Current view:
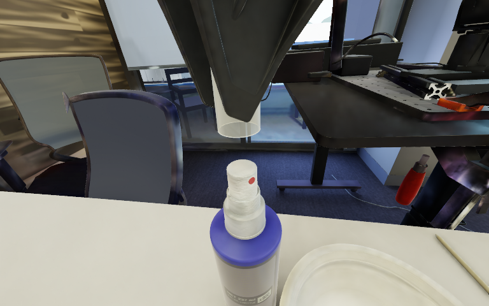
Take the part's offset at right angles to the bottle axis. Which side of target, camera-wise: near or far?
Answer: Far.
